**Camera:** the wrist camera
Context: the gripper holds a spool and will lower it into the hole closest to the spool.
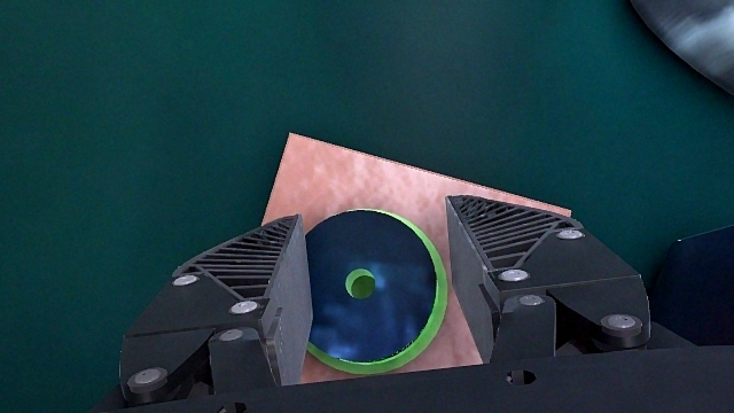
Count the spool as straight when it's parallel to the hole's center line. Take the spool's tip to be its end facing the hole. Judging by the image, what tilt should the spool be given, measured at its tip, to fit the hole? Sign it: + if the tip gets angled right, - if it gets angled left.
-7°
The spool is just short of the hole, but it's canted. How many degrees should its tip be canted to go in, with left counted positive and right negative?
+7°
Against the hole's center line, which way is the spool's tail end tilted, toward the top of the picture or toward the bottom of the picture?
up
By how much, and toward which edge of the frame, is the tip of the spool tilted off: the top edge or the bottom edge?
3° toward the bottom edge
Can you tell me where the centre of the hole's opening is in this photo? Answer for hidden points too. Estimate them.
(366, 289)
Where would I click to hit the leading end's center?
(364, 289)
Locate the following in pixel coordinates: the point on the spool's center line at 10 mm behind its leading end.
(361, 285)
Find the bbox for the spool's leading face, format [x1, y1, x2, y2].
[295, 221, 434, 360]
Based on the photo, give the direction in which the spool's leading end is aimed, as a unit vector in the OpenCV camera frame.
[0.08, 0.23, 0.97]
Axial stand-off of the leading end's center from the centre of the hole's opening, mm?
Unclear from nearly end-on: roughly 1 to 21 mm. A look from the side would help.
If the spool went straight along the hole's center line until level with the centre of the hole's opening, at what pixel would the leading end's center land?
(364, 290)
